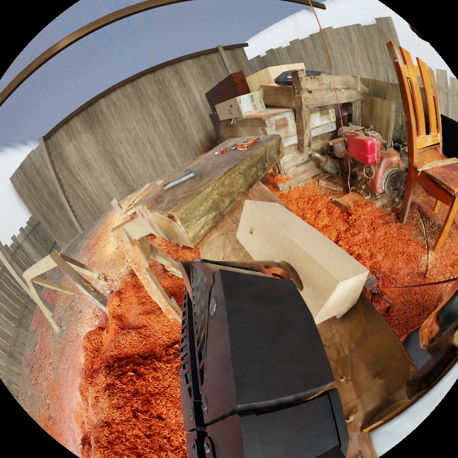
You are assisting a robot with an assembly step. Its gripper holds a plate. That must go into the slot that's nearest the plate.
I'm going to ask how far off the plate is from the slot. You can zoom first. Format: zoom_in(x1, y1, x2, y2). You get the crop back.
zoom_in(110, 120, 360, 370)
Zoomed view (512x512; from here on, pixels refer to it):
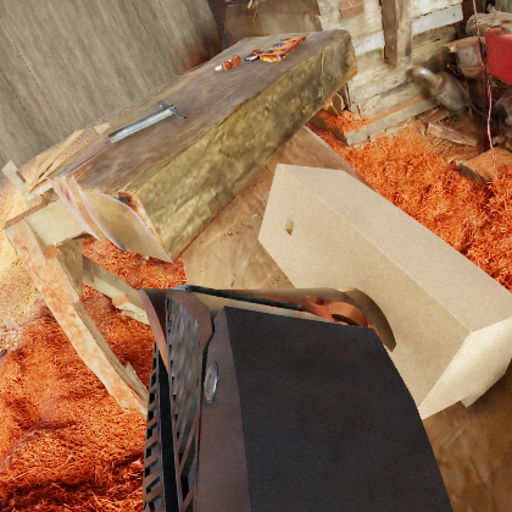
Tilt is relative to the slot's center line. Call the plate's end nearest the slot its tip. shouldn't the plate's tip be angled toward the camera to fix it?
yes
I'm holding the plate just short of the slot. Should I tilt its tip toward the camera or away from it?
Toward the camera.
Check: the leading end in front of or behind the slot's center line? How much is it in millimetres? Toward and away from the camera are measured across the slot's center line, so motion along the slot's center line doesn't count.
in front, 5.2 mm
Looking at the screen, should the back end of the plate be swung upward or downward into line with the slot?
downward
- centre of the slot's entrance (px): x=368, y=310
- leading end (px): x=356, y=312
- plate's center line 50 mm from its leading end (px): x=239, y=322
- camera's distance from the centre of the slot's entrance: 15.4 cm
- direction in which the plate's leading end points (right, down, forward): [0.84, 0.09, 0.54]
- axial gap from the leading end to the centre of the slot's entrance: 10.8 mm
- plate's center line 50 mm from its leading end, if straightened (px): x=228, y=329
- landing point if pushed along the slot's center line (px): x=377, y=308
